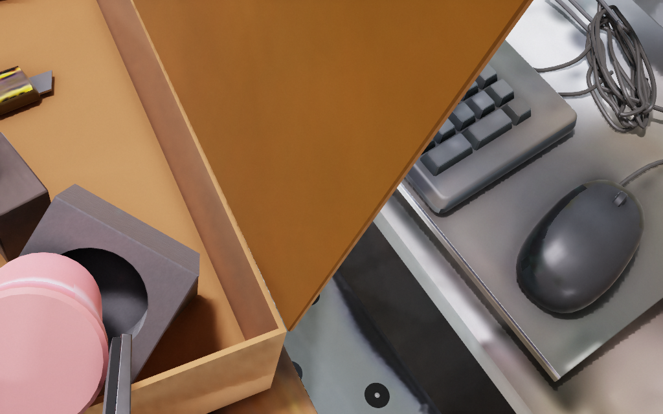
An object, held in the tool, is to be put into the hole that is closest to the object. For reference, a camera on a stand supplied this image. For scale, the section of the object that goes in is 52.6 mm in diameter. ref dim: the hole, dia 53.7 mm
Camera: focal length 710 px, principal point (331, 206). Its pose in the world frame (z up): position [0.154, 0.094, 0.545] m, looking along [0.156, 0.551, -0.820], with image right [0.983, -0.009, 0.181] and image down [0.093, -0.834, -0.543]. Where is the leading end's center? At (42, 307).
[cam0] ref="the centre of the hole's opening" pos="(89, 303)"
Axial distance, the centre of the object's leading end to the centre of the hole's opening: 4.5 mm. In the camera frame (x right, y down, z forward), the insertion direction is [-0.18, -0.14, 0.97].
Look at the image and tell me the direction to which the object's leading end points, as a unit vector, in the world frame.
[-0.16, 0.65, -0.74]
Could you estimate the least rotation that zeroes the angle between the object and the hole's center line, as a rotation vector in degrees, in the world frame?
[0, -5, -5]
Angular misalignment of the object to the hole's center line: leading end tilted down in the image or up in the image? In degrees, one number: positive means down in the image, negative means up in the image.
-1
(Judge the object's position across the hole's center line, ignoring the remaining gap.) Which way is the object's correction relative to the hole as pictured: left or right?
Right
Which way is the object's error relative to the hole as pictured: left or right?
Left
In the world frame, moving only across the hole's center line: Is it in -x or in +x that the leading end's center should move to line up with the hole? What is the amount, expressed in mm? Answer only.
+x, 19.8 mm
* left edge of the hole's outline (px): (29, 306)
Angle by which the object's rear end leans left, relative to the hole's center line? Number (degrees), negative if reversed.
-7
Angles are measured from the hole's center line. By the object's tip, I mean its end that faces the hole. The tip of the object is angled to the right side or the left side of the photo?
It is angled to the left side.
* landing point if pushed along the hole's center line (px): (45, 304)
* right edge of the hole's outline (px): (148, 300)
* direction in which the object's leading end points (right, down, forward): [-0.30, -0.16, 0.94]
